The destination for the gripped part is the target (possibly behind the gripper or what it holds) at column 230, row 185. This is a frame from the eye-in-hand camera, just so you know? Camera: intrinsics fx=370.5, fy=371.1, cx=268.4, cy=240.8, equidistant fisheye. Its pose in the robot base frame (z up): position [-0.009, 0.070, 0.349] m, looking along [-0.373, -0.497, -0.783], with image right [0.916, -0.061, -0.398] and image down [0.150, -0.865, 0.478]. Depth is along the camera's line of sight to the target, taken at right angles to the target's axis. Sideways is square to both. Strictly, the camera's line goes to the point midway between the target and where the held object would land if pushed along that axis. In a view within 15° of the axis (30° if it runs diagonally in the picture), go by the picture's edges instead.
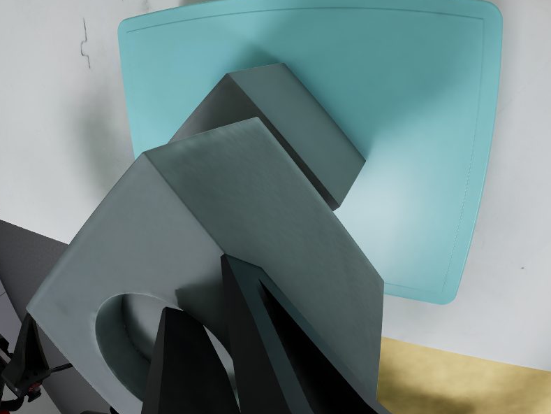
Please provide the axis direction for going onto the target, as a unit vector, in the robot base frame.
[0.00, 0.00, -1.00]
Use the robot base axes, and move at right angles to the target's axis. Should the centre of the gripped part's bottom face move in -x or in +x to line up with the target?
-x
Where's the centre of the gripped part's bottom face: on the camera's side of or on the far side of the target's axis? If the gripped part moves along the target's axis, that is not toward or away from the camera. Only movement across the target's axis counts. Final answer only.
camera's side
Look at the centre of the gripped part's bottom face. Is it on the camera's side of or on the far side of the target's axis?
camera's side
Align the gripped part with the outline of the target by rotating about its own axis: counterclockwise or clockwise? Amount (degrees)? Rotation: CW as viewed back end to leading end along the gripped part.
counterclockwise, 1 deg
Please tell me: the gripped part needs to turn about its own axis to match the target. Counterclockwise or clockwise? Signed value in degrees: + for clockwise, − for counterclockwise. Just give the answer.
-1
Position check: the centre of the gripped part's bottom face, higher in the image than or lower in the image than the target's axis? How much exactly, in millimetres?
lower, 32.3 mm
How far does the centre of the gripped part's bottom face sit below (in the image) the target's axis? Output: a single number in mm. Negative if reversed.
32.3
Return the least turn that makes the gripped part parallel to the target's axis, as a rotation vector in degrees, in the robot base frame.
[6, -7, 0]
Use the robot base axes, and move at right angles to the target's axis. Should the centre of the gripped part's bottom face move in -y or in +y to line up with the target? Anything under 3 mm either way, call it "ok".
+y
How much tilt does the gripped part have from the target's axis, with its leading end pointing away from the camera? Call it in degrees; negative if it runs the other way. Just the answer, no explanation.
9
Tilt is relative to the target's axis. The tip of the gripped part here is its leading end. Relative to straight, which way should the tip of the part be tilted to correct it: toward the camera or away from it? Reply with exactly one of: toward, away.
toward
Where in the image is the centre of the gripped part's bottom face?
[249, 253]
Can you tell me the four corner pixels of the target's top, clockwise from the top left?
[226, 71], [341, 207], [234, 276], [144, 171]
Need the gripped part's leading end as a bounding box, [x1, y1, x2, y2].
[137, 116, 384, 354]
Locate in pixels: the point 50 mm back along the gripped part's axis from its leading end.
[203, 312]
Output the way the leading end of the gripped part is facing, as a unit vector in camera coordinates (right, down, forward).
[0.29, -0.39, 0.87]
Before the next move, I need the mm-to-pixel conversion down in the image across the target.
1.8
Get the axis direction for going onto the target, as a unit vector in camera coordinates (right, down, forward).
[0.40, -0.48, 0.78]
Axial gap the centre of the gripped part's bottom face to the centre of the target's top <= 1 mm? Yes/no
no
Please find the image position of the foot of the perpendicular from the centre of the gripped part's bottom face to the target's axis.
[191, 215]
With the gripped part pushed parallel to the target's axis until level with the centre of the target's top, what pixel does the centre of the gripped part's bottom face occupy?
[280, 218]
